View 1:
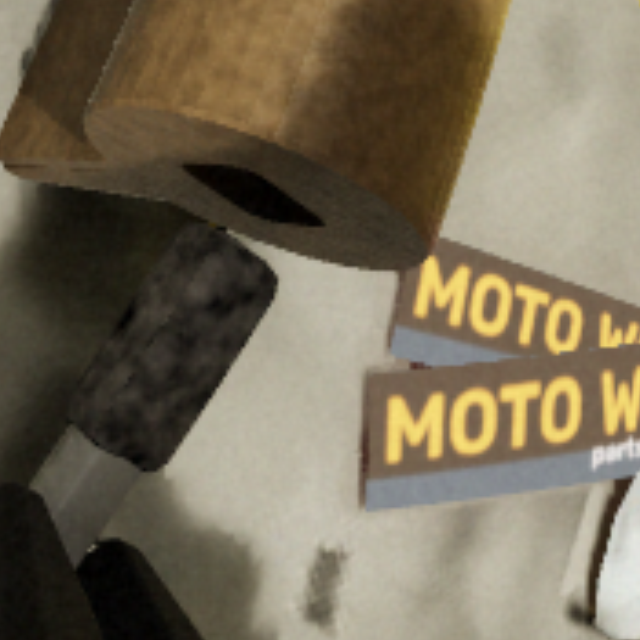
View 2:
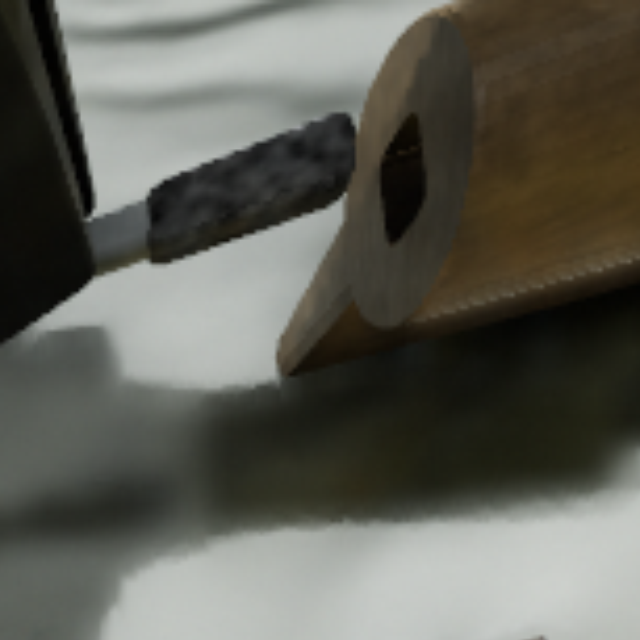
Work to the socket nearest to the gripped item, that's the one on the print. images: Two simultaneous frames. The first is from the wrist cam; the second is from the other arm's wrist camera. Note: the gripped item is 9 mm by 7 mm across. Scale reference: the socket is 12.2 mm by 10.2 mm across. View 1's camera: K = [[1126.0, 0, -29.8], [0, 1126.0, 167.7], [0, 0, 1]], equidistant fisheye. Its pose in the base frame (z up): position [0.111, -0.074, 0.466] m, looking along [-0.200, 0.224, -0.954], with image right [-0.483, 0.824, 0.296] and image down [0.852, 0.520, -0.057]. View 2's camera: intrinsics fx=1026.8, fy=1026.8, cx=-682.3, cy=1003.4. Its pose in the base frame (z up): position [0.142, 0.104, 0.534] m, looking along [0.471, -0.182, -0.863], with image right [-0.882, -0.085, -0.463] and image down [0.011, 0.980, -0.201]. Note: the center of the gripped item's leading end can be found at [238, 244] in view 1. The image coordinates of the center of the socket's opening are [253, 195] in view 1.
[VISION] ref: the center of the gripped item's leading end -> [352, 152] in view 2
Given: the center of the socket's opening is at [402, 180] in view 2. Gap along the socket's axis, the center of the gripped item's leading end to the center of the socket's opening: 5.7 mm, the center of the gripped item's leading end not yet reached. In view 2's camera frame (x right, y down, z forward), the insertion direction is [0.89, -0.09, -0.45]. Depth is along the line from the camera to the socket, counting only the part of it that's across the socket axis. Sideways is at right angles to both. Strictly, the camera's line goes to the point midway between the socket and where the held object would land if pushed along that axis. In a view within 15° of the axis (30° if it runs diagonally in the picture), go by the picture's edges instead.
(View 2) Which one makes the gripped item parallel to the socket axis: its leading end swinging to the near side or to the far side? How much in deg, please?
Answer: far side, 11°
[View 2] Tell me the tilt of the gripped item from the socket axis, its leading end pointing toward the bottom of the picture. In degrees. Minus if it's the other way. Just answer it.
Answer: -1
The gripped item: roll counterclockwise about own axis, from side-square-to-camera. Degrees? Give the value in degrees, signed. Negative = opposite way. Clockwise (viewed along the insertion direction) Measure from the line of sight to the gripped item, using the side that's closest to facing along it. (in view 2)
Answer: 28
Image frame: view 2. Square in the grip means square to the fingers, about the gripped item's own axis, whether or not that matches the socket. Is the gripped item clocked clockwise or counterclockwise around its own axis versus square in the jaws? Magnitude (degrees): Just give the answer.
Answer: clockwise, 14°
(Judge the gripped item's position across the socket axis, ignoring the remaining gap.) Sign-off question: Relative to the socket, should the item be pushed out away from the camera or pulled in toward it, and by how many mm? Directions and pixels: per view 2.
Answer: Out away from the camera, 2.2 mm
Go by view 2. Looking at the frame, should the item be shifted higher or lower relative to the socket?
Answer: Lower
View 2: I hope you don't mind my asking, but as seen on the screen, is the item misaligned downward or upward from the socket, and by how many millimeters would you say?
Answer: Upward, 4.8 mm
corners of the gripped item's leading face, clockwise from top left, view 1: [182, 209], [230, 229], [293, 279], [245, 257]
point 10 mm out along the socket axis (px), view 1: [210, 300]
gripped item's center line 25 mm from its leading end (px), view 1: [71, 500]
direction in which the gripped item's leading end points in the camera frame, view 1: [0.55, -0.84, 0.05]
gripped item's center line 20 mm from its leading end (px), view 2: [144, 230]
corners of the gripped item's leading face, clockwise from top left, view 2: [357, 99], [358, 172], [347, 203], [346, 134]
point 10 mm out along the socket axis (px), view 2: [296, 216]
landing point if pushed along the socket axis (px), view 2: [415, 130]
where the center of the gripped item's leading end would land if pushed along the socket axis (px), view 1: [263, 181]
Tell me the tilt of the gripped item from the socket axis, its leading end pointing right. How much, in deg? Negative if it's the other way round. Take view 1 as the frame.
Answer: 10
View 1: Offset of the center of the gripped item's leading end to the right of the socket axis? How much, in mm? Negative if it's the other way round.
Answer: 0.4
